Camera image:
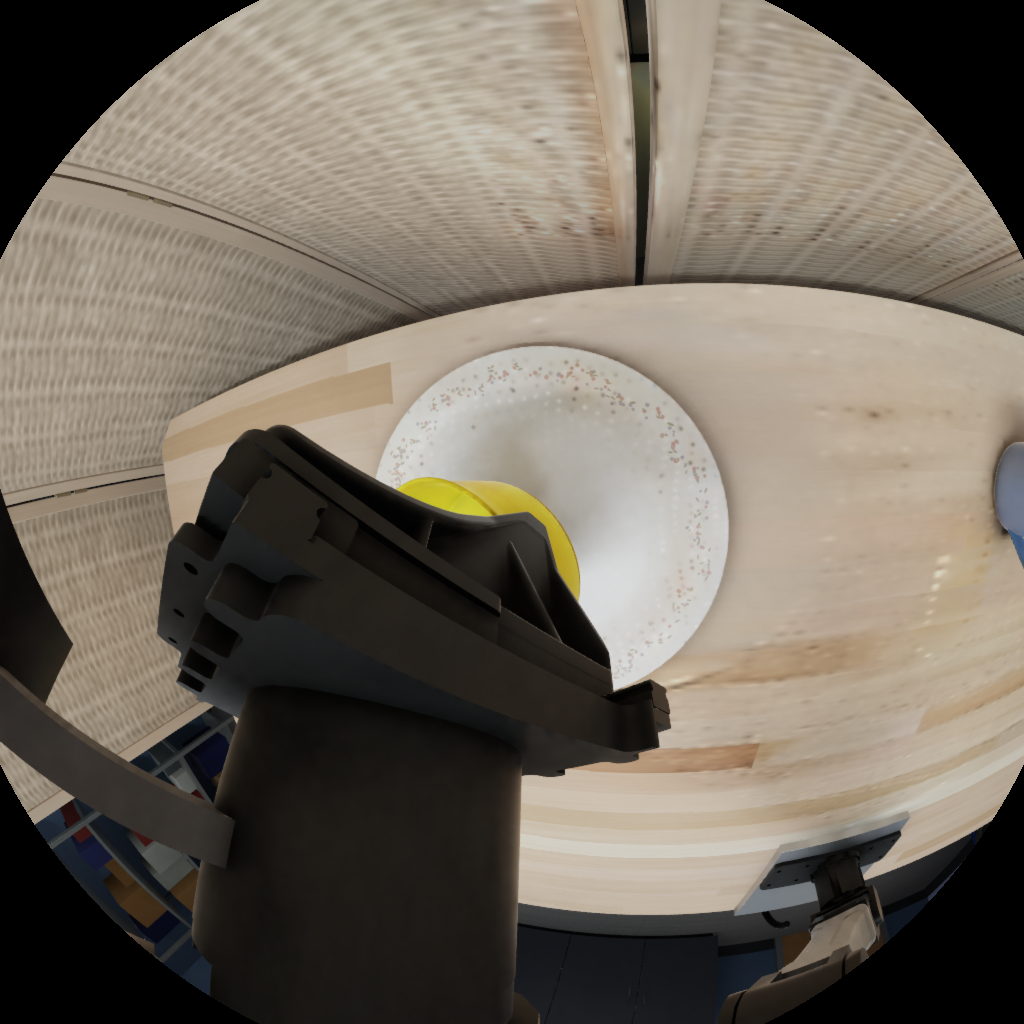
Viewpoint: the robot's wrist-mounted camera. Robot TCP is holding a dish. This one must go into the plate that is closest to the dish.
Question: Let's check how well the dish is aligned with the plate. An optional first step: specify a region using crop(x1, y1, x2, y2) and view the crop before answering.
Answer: crop(370, 180, 990, 800)
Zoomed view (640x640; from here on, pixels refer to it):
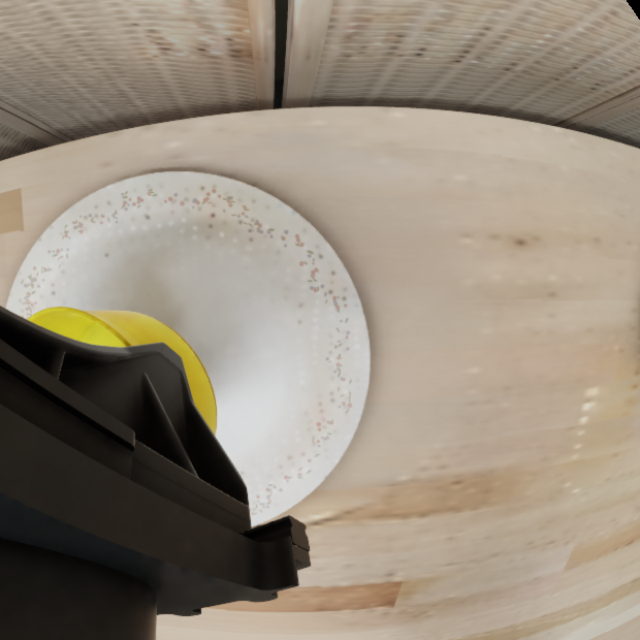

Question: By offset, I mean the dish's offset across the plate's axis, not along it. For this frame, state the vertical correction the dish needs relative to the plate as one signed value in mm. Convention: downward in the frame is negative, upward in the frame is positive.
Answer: -1 mm

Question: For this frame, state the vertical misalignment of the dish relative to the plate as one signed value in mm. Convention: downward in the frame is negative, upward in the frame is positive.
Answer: +1 mm

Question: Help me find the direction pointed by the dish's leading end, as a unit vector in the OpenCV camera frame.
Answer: [0.61, -0.23, 0.76]

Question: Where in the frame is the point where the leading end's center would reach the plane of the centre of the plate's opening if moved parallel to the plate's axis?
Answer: (162, 375)

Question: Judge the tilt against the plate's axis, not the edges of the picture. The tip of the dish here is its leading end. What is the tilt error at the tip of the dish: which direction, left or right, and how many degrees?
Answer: Right, 22°

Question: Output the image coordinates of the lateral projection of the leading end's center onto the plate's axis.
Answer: (147, 402)

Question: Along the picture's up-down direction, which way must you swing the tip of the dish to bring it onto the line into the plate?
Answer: Downward

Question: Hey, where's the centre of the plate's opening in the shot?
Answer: (168, 378)

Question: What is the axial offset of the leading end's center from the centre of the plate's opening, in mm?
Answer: 48

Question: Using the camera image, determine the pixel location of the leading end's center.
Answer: (140, 399)
